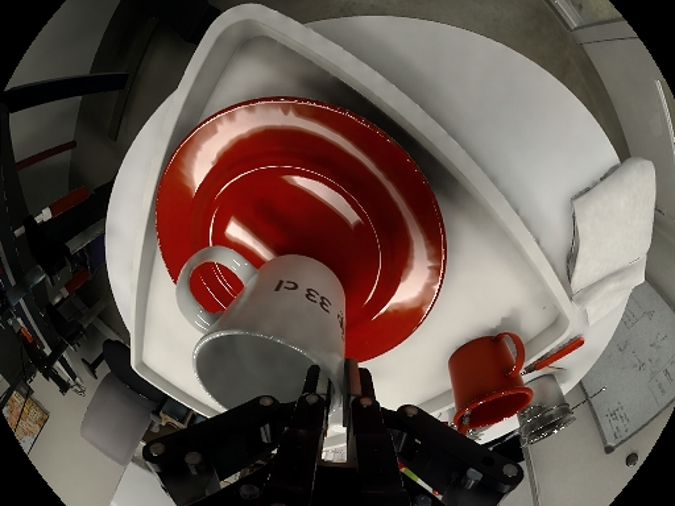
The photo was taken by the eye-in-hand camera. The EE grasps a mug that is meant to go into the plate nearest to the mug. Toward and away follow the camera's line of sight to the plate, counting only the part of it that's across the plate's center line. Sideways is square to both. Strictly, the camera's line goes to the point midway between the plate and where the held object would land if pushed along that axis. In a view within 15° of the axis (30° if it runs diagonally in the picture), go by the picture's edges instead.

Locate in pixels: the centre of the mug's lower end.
[296, 301]
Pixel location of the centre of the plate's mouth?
[270, 266]
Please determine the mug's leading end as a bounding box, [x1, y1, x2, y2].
[249, 254, 345, 339]
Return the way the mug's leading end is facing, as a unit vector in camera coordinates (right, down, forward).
[0.05, -0.34, 0.94]
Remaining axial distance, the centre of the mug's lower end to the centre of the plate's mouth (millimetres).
8.2 mm
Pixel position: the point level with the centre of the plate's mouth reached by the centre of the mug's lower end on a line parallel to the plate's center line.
[298, 294]
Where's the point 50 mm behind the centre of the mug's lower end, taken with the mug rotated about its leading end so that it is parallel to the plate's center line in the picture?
[279, 348]
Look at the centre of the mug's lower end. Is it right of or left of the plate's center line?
right
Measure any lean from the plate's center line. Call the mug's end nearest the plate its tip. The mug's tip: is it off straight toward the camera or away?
Away, by 11°.
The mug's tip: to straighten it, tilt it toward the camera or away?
Toward, by 11°.
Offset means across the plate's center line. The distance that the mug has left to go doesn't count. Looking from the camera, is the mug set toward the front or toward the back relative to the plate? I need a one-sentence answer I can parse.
It is set toward the back.
